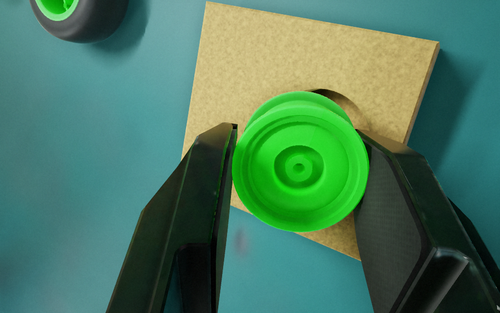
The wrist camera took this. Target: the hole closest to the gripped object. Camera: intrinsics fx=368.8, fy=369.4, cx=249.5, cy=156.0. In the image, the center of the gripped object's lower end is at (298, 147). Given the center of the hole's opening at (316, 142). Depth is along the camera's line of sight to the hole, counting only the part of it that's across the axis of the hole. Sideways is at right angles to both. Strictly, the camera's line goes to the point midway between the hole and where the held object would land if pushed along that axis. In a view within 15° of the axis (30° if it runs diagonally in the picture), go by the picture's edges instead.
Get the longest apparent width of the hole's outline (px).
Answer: 106 px

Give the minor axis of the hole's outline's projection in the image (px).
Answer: 101 px

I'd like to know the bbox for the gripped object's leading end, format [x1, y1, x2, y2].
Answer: [242, 90, 356, 198]

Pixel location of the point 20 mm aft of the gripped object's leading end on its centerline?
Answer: (298, 172)

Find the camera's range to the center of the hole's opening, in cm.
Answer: 12.3 cm

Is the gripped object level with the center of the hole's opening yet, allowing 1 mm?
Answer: No

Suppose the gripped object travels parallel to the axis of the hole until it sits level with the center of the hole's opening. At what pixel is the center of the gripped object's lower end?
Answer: (311, 141)

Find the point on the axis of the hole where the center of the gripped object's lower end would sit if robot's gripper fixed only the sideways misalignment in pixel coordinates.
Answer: (303, 148)

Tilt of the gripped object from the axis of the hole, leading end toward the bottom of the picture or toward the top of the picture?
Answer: Up

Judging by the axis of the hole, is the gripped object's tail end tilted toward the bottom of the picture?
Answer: Yes

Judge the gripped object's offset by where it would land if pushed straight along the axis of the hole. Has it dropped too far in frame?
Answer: No

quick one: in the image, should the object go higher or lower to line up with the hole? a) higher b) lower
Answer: b

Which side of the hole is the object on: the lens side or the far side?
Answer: the far side

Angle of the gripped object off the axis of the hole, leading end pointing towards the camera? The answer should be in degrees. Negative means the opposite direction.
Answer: -15

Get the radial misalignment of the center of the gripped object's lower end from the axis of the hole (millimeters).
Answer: 1.6 mm
